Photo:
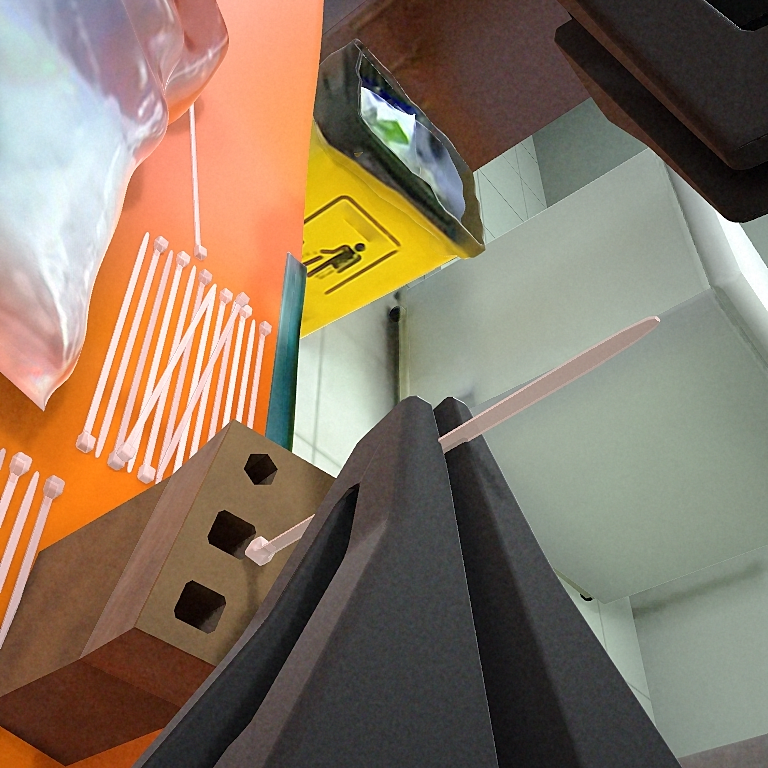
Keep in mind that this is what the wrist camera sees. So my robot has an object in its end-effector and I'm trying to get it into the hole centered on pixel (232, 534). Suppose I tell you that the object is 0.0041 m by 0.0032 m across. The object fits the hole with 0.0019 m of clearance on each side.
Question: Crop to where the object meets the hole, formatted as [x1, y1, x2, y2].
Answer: [190, 500, 340, 650]
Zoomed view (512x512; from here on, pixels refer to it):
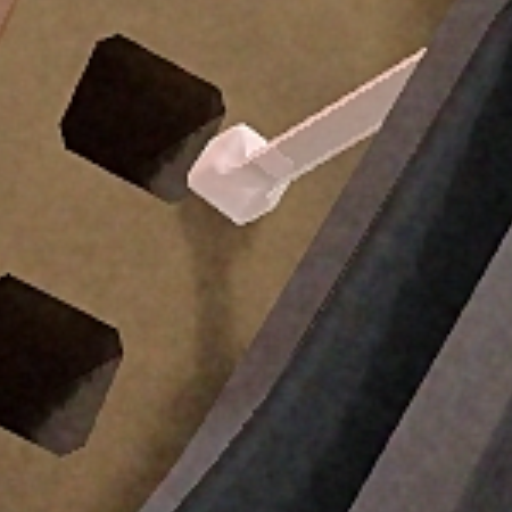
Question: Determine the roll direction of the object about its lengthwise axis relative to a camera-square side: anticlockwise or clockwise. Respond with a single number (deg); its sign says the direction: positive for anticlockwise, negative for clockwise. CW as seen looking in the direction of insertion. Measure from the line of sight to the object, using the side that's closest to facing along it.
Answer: 25
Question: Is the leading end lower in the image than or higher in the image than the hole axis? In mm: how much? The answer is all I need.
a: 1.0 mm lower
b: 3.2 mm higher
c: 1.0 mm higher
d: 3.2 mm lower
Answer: d
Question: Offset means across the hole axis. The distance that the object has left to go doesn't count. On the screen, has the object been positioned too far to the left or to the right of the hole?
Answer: It has been positioned too far to the right.
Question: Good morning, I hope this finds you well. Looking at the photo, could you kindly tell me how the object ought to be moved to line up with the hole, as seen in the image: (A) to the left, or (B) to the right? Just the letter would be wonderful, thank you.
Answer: A
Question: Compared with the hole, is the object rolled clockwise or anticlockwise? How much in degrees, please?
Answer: 10° clockwise
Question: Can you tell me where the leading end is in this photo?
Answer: (224, 184)
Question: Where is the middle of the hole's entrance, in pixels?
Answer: (144, 118)
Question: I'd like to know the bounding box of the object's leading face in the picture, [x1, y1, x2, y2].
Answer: [178, 137, 269, 231]
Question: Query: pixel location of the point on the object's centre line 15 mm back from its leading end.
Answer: (345, 111)
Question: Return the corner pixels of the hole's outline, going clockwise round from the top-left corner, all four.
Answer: (104, 25), (233, 95), (184, 211), (51, 141)
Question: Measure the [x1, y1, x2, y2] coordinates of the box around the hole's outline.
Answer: [51, 25, 233, 211]
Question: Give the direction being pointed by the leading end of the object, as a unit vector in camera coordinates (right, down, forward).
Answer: [-0.50, 0.38, 0.78]
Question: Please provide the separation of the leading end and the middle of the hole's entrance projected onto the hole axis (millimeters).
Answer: 1.0
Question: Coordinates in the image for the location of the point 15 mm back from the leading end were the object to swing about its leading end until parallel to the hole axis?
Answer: (348, 111)
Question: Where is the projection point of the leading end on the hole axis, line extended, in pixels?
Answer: (151, 113)
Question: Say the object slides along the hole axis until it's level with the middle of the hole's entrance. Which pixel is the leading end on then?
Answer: (217, 188)
